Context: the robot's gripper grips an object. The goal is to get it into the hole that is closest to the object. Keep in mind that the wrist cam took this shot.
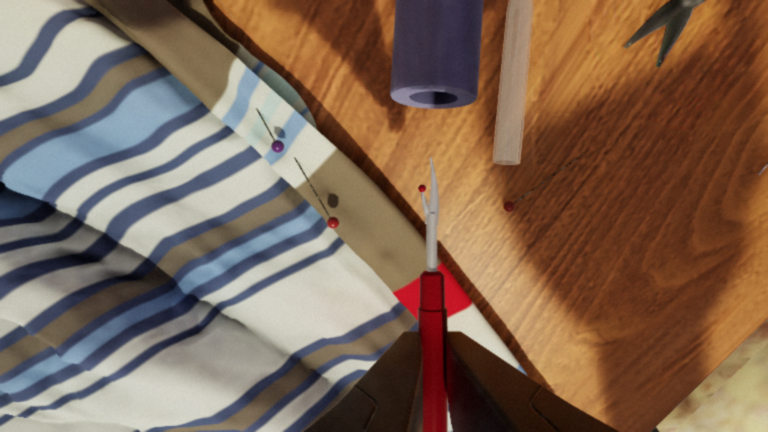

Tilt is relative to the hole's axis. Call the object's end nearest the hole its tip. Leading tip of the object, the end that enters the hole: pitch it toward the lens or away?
Away

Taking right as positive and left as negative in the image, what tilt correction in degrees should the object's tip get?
4.1°

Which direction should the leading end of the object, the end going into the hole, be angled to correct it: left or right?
right

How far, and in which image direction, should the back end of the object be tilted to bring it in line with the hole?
4.1° to the left
